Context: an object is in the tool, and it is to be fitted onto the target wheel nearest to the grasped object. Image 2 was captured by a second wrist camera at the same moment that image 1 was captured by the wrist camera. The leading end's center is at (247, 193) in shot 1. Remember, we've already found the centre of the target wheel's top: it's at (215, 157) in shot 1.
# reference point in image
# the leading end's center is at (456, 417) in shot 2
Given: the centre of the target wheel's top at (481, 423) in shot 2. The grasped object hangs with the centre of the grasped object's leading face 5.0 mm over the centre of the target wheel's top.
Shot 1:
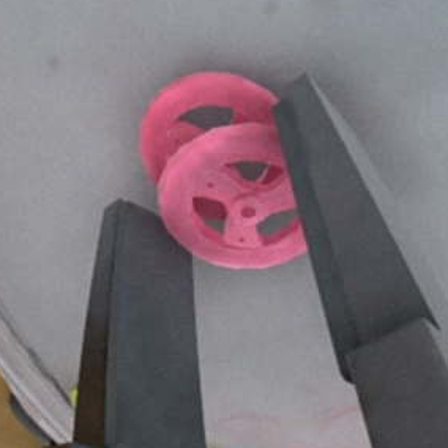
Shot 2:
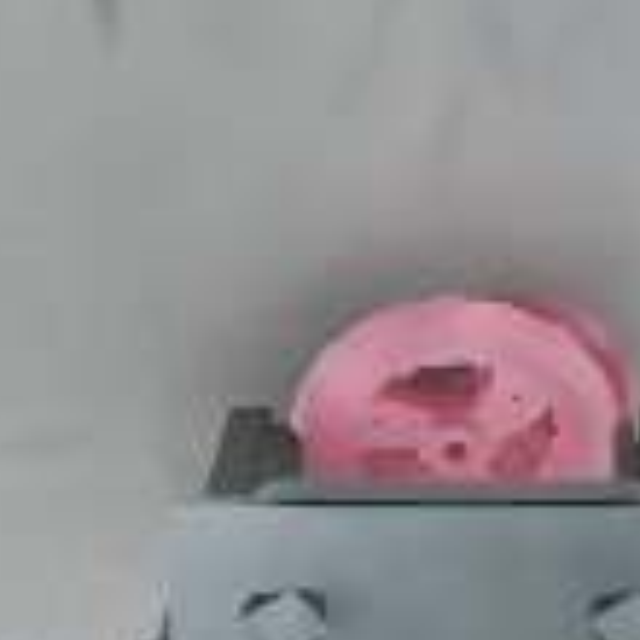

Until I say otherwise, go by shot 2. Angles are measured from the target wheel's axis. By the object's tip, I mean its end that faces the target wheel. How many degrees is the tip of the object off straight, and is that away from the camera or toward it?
11°, away from the camera
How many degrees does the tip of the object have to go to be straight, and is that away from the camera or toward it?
11°, toward the camera
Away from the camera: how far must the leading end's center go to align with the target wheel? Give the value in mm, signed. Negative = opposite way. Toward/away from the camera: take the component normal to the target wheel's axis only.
7.4
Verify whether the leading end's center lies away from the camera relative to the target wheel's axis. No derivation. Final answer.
no
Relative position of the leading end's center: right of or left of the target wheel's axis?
left
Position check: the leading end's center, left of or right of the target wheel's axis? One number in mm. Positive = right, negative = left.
-2.4
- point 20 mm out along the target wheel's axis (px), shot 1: (187, 222)
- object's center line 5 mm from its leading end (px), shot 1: (248, 212)
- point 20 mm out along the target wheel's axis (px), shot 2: (497, 586)
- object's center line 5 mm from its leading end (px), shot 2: (456, 451)
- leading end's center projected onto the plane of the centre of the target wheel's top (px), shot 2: (452, 378)
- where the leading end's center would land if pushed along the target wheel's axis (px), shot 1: (251, 179)
